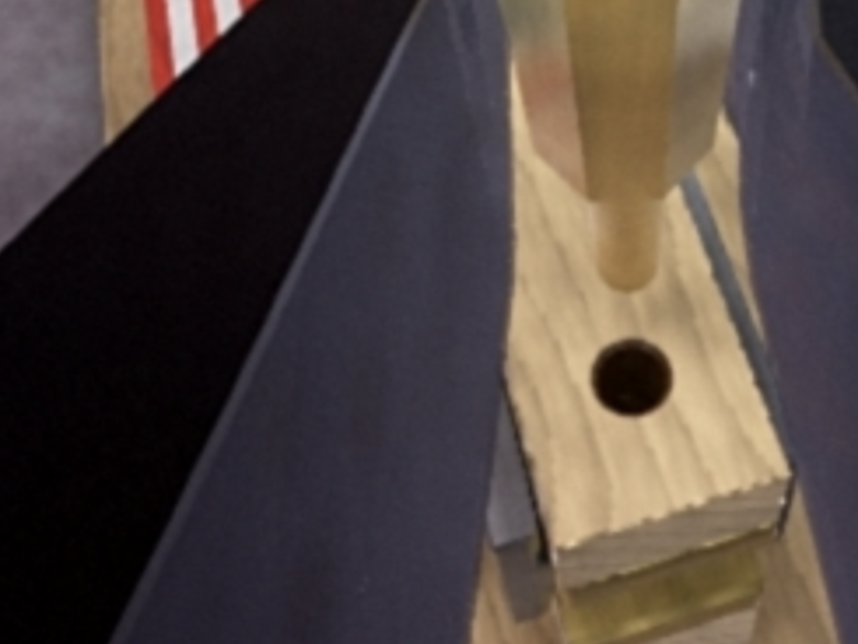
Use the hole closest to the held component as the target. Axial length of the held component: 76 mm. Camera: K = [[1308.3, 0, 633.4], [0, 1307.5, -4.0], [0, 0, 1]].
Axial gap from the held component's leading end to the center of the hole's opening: 5.9 mm
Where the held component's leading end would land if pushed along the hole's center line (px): (627, 293)
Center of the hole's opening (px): (631, 376)
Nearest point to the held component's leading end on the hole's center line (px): (631, 349)
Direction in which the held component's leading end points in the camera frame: [0.00, 0.41, 0.91]
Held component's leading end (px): (627, 264)
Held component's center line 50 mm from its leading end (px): (621, 75)

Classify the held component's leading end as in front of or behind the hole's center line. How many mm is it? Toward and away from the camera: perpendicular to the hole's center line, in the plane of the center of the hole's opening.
Behind, 8.6 mm

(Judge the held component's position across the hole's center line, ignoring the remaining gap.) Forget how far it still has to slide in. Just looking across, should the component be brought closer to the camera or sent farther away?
closer

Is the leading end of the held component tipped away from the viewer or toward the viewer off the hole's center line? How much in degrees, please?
Away, 15.7 degrees

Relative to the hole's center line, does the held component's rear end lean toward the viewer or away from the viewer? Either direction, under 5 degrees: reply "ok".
Toward
